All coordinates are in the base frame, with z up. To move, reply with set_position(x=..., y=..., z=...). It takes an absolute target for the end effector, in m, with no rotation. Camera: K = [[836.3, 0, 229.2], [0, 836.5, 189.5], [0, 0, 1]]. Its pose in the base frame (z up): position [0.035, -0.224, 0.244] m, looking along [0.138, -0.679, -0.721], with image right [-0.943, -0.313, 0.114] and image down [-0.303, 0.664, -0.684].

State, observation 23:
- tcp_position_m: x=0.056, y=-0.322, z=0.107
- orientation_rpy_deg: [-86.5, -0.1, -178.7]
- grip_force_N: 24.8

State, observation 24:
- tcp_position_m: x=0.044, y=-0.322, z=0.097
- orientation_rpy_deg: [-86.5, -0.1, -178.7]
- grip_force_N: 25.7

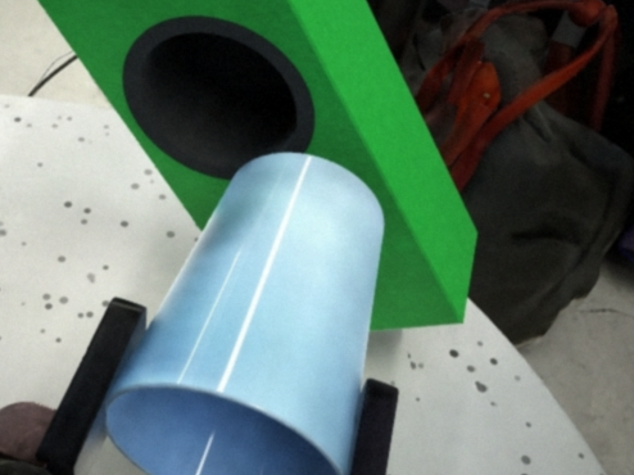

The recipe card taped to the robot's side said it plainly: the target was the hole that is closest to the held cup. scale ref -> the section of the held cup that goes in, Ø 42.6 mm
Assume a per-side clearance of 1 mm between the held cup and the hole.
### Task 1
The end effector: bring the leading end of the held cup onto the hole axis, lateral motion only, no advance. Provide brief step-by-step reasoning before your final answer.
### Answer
Now at x=0.044, y=-0.322, z=0.097
Move by x=0.032, y=0.000, z=0.000
x: 0.044 + 0.032 = 0.076
y: -0.322 + 0.000 = -0.322
z: 0.097 + 0.000 = 0.097
So: set_position(x=0.076, y=-0.322, z=0.097)

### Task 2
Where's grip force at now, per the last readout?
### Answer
25.7 N

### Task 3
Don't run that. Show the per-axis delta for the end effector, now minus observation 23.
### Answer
x=-0.012, y=0.000, z=-0.010

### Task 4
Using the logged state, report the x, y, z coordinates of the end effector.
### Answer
x=0.044, y=-0.322, z=0.097
